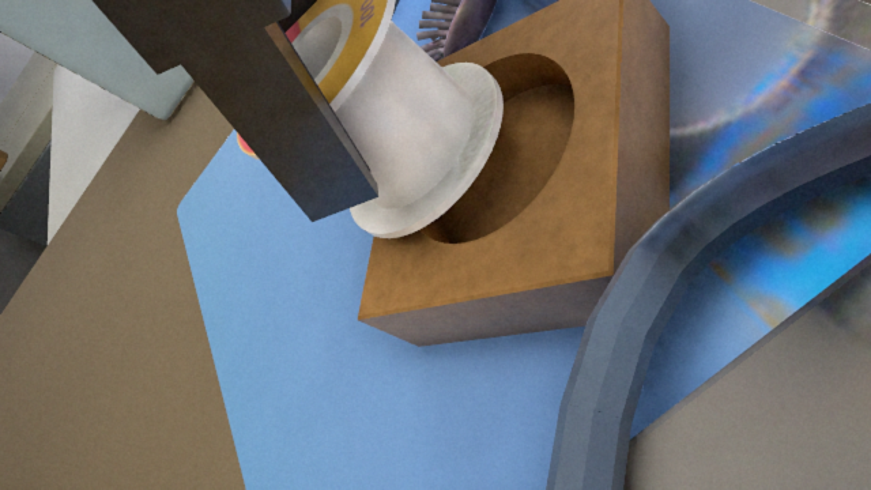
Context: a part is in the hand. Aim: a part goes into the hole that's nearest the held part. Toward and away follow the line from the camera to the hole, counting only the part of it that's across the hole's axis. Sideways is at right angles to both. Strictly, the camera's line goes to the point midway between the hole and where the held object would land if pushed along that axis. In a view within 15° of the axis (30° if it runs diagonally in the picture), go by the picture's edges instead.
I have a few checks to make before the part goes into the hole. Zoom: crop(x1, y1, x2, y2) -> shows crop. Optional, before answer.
crop(170, 0, 650, 480)
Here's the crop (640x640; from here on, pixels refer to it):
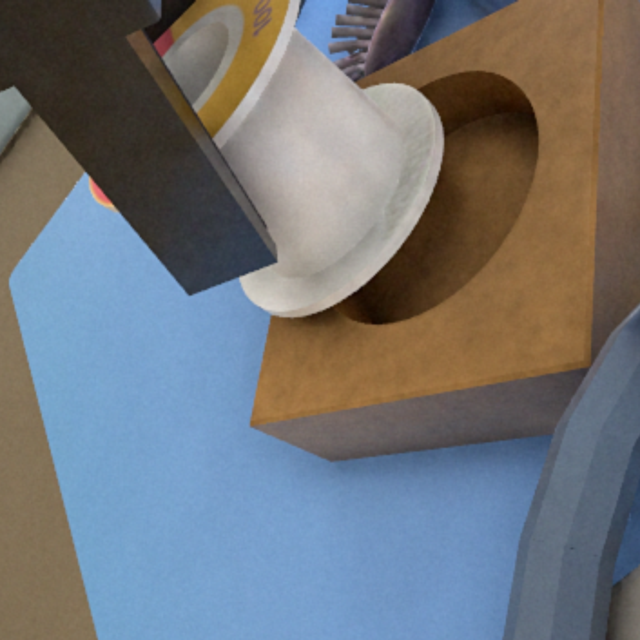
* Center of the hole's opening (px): (416, 194)
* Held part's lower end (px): (337, 200)
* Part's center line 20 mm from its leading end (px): (261, 139)
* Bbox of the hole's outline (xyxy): [314, 71, 537, 323]
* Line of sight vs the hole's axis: 52°
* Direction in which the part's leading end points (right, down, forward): [0.66, 0.45, 0.60]
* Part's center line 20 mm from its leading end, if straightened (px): (259, 146)

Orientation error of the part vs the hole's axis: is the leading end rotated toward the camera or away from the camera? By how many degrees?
3° toward

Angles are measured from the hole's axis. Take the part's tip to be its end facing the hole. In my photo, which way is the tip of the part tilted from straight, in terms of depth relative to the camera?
Toward the camera

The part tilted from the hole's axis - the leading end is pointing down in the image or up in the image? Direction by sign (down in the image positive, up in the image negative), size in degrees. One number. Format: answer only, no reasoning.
3

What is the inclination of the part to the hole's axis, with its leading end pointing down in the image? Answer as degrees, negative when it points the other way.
3

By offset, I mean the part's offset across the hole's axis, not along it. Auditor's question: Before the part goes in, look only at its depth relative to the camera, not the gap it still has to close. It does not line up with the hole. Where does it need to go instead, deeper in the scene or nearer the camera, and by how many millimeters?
Nearer the camera, 14.3 mm
